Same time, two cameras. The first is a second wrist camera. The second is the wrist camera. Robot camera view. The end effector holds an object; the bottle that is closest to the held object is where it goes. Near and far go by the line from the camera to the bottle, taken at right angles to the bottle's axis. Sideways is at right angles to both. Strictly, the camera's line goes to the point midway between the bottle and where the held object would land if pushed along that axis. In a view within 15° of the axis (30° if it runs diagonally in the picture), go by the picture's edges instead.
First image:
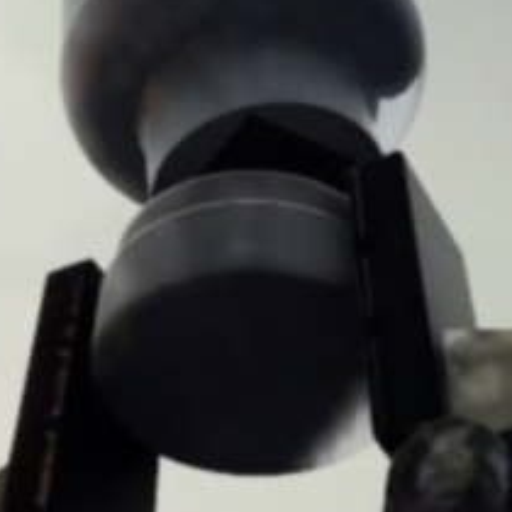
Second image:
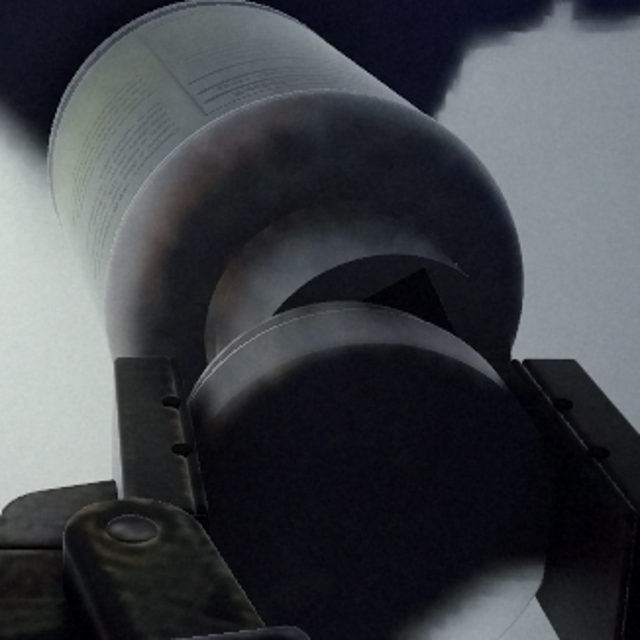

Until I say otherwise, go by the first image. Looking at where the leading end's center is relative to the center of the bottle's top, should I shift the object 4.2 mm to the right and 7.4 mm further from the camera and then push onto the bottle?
Not yet. That move goes the wrong way. Swing the object's back end 8° to the right, pivoting on its leading end. Shift the object 4.2 mm to the right and 7.4 mm nearer to the camera. Then guide it straight on.
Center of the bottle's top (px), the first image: (269, 195)
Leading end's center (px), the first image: (252, 271)
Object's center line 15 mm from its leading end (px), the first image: (252, 368)
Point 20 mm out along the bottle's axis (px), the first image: (295, 316)
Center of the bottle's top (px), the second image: (378, 383)
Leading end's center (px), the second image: (337, 453)
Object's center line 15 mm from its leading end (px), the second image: (363, 516)
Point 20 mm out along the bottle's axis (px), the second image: (443, 468)
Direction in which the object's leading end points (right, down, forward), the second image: [0.02, -0.25, 0.97]
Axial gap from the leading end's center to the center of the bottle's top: 5.5 mm
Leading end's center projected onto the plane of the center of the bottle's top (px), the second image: (322, 430)
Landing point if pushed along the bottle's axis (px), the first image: (246, 240)
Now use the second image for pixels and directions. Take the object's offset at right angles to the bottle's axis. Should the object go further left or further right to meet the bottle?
right
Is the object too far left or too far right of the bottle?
left
